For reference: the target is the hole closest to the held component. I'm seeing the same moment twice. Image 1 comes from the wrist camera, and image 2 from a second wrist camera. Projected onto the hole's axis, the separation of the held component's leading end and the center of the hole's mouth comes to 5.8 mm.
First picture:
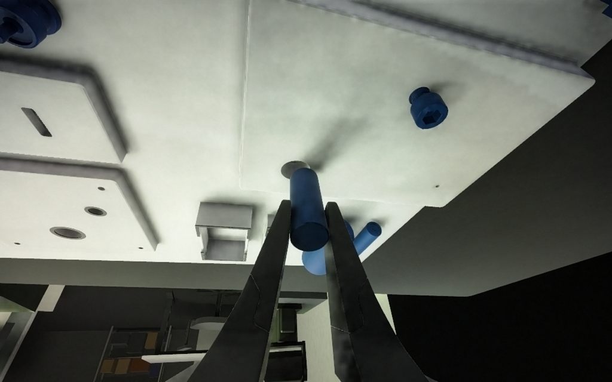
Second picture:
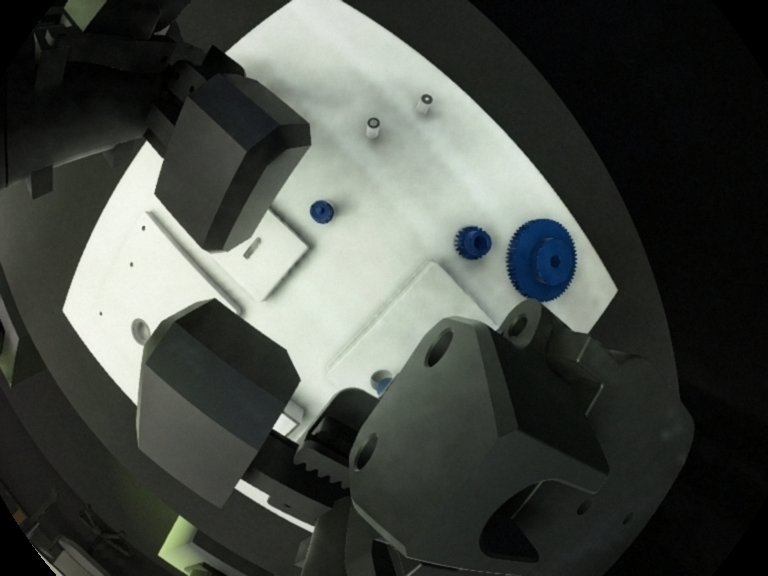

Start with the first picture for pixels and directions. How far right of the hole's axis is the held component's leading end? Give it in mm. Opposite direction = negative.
4.5

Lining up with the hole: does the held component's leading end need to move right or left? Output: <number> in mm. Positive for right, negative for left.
-4.5

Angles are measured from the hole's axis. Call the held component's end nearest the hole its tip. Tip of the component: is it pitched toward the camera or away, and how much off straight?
Away, 23°

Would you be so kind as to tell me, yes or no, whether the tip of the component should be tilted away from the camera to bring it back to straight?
No

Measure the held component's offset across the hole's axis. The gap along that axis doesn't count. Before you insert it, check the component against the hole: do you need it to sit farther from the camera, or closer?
Closer

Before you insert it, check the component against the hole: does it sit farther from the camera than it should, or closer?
Farther
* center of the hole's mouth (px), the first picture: (295, 170)
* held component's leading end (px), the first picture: (303, 179)
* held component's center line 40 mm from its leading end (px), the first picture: (308, 224)
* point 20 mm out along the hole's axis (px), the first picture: (297, 199)
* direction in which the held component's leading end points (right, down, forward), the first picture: [-0.05, -0.52, 0.85]
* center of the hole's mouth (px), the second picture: (382, 381)
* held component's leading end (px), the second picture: (388, 389)
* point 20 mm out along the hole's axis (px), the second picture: (385, 395)
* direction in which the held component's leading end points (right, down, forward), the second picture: [-0.27, 0.19, 0.94]
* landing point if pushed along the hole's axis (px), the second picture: (387, 385)
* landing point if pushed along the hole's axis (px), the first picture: (303, 172)

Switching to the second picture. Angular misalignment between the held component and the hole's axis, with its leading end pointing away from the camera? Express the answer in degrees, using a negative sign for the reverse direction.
18

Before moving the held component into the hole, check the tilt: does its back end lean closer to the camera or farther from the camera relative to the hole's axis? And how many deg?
closer, 18°
